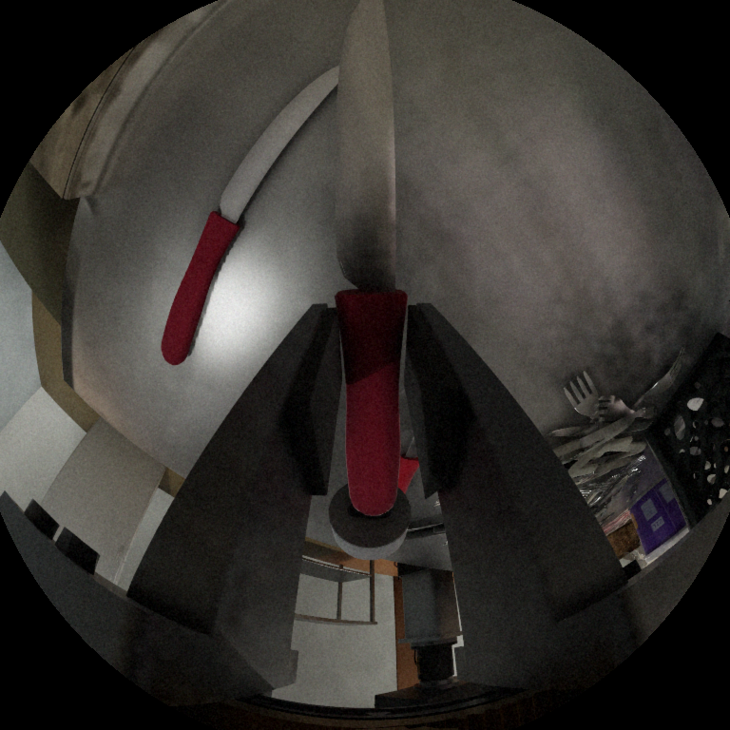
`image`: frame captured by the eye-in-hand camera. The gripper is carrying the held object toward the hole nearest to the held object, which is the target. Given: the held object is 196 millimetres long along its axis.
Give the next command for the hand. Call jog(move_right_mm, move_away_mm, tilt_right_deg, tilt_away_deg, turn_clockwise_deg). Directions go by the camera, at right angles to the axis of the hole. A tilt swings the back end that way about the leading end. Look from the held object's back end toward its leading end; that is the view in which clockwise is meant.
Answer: jog(-1.5, 2.7, 0, -3, 0)
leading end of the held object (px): (373, 511)
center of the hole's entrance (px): (369, 510)
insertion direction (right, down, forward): [0.01, 0.84, 0.54]
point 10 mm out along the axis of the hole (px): (369, 501)
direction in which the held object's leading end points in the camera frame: [0.02, 0.87, 0.50]
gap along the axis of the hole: 4.3 mm
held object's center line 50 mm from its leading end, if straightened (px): (374, 445)
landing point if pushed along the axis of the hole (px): (373, 515)
